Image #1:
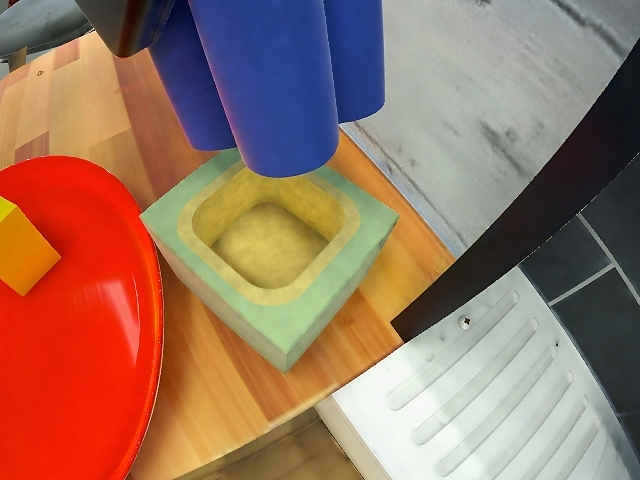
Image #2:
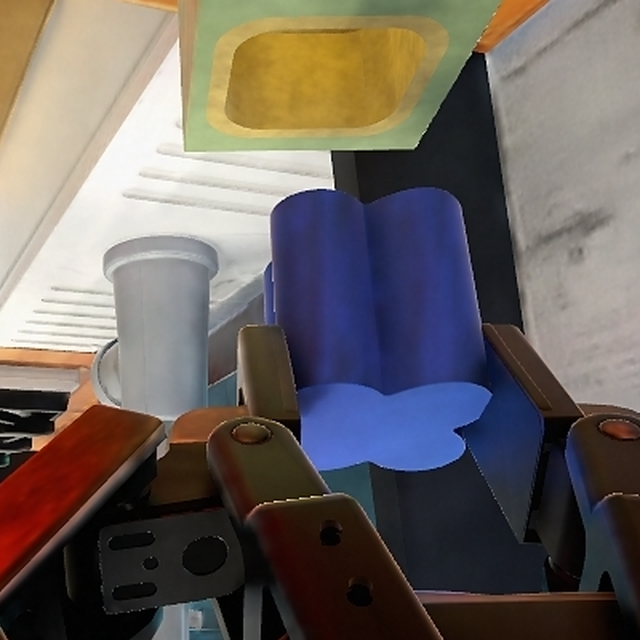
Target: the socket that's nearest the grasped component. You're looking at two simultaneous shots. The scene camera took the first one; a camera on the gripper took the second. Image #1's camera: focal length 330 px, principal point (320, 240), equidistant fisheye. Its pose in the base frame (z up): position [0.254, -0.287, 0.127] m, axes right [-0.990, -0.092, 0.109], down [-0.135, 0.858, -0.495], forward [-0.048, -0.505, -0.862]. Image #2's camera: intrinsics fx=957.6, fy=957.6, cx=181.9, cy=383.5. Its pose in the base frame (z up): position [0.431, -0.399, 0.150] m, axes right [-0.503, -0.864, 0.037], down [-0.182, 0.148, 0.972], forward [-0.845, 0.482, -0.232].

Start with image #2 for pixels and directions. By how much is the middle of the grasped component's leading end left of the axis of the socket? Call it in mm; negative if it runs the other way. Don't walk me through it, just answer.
-5
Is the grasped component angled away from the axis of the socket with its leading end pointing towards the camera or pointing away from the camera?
away
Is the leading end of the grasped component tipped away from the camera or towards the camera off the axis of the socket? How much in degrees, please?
away, 15 degrees
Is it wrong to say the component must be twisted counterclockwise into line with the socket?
Yes
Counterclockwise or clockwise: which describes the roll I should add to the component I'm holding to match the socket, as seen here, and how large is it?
Clockwise, 3°.
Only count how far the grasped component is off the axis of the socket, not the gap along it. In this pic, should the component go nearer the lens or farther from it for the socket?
Nearer
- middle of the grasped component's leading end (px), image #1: (284, 113)
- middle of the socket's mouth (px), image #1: (268, 216)
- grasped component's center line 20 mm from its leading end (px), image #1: (264, 25)
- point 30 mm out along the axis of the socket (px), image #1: (266, 139)
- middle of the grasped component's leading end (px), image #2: (357, 247)
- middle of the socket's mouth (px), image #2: (320, 83)
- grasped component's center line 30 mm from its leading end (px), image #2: (371, 383)
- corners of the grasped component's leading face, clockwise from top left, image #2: (272, 187), (472, 186), (428, 297), (260, 298)
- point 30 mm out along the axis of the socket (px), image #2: (330, 222)
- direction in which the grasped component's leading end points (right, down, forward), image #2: [0.00, -0.88, 0.48]
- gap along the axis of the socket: 35 mm
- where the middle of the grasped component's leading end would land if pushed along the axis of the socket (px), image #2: (343, 85)
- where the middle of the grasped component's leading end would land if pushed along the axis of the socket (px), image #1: (281, 207)
